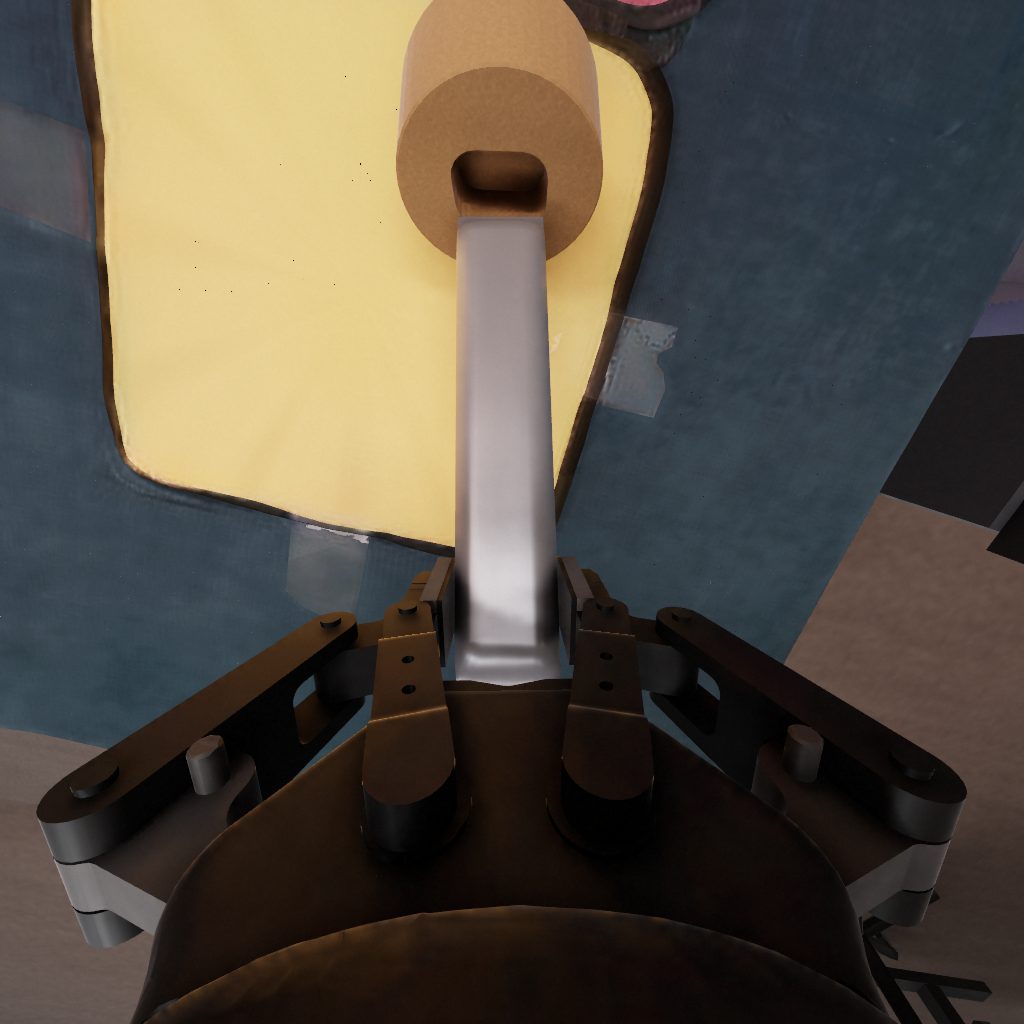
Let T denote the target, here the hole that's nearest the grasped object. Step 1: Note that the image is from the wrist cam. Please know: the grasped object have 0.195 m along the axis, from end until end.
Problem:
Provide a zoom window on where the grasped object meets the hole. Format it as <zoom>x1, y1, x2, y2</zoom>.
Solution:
<zoom>220, 30, 680, 490</zoom>
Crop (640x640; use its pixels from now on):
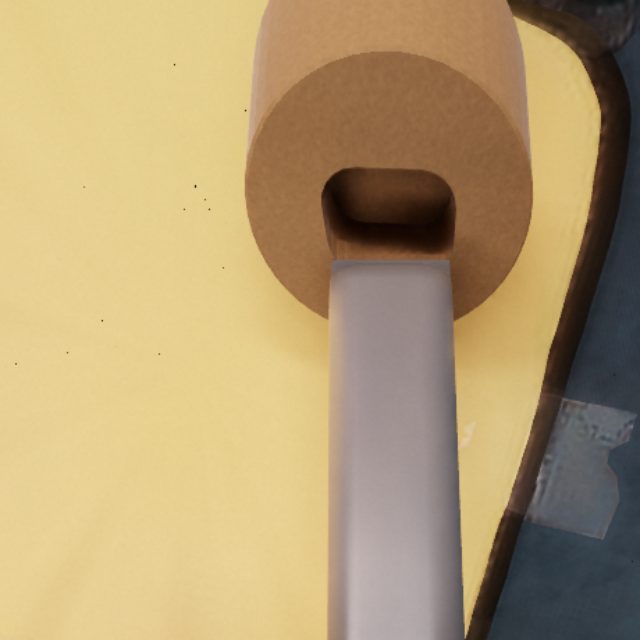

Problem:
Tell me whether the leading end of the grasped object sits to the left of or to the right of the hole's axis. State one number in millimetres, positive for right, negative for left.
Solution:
0.4

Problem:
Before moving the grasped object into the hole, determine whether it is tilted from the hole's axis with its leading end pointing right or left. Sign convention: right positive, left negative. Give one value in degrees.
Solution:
-0.9

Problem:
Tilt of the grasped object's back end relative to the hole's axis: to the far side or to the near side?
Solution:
Far side

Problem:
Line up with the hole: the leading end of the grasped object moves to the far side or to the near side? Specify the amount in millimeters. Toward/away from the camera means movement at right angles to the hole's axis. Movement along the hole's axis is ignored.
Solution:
Near side, 10.2 mm

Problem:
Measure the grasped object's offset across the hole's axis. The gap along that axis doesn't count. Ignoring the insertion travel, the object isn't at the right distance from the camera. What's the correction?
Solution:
Bring it closer to the camera.
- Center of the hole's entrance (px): (389, 226)
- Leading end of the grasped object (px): (391, 259)
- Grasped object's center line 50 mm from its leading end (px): (393, 407)
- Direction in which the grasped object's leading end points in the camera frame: [-0.02, -0.99, 0.16]
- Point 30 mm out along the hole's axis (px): (389, 312)

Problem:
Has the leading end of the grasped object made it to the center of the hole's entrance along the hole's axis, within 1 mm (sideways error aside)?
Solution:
Yes
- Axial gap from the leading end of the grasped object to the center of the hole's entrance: 0.4 mm
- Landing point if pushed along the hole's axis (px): (391, 258)
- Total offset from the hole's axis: 10.2 mm
